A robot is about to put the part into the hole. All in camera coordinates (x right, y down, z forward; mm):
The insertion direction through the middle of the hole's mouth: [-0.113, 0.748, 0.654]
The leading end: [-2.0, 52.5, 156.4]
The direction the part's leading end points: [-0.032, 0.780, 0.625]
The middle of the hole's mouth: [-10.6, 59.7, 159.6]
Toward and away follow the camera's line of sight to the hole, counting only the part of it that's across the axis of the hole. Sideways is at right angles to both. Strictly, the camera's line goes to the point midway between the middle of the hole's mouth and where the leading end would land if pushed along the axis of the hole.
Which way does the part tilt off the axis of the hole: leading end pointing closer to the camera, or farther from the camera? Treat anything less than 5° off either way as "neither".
neither
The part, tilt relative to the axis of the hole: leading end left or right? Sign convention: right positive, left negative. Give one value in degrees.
5
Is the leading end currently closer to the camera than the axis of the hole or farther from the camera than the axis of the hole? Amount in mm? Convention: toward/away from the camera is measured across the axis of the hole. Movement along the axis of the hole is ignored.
farther, 3.2 mm
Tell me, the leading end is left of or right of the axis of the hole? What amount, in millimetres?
right, 7.3 mm
